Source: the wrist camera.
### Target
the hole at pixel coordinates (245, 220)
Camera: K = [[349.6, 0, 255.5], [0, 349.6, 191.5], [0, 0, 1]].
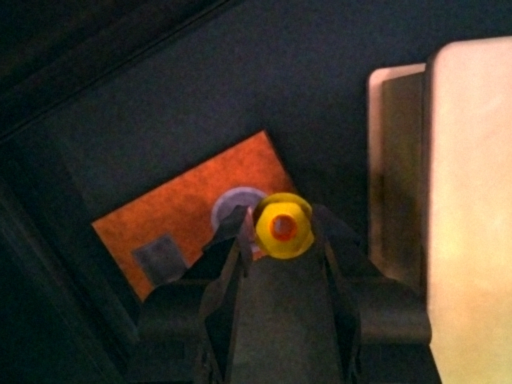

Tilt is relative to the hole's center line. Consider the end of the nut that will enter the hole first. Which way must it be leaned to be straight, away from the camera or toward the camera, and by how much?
Toward the camera, 13°
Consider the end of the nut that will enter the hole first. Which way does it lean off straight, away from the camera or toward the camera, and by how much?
Away from the camera, 13°
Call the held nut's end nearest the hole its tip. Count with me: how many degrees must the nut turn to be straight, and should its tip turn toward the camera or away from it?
13 degrees, toward the camera.
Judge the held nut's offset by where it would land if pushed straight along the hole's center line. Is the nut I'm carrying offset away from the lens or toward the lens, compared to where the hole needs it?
It's offset toward the lens.
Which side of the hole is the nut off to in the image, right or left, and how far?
Right, 22.2 mm
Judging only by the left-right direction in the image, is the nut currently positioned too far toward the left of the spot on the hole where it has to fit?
No
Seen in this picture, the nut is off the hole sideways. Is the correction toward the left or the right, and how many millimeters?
Toward the left, 22.2 mm
